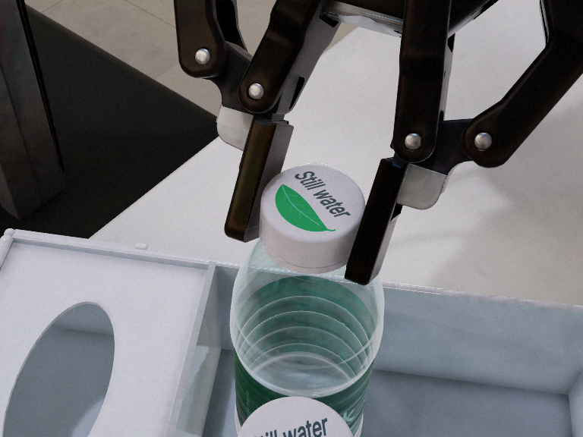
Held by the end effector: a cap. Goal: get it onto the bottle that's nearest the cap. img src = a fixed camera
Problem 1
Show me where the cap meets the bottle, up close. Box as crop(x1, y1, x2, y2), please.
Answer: crop(210, 150, 490, 430)
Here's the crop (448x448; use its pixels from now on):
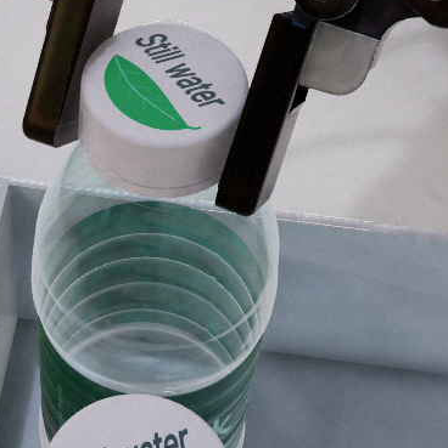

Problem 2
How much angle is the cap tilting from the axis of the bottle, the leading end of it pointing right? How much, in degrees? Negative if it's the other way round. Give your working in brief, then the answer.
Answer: Leading end at (161, 132)
10 mm back along its center line: (164, 99)
If it were straight, that would be at (164, 99)
The difference has a component of 0.2 px left
At about 5.24 px/mm, that's 0.2 / 5.24 = 0.0 mm
Its top leans asin(0.0 / 10) = 0° that way
Final answer: 0

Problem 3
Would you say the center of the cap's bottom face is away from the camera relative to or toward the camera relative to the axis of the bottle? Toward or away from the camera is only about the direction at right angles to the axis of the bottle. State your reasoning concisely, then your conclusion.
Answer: Leading end at (161, 132), bottle at (171, 60)
Gap along the axis ≈ 2.7 mm
Pushed straight on, it lands at (160, 141)
Its miss has a component of 81.7 px toward the camera
Scale that way ≈ 3.69 px/mm
Offset = 81.7 / 3.69 = 22.1 mm
Final answer: toward

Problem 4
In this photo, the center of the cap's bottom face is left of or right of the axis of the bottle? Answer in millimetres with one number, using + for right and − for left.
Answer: -0.8

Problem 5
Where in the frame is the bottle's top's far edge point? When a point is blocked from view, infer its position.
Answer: (175, 16)

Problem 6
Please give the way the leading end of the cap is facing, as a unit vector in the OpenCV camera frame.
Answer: [-0.03, 0.66, 0.75]
